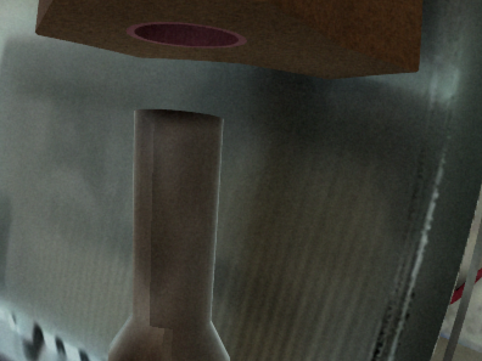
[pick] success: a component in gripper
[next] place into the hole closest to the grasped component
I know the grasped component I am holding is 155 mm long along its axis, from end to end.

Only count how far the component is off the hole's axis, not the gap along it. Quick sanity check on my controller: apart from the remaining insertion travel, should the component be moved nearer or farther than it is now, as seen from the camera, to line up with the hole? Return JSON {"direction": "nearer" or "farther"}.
{"direction": "farther"}
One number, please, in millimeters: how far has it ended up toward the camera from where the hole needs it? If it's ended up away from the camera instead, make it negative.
+2 mm
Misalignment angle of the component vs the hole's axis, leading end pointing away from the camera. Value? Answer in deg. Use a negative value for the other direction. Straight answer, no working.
+3
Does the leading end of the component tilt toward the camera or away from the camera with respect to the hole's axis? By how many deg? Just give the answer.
away, 3°
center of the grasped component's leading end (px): (179, 112)
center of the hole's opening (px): (186, 35)
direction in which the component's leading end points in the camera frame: [0.09, -0.97, -0.22]
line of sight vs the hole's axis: 77°
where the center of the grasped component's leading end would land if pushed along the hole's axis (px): (186, 33)
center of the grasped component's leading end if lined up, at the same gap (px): (179, 113)
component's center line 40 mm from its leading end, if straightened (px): (162, 317)
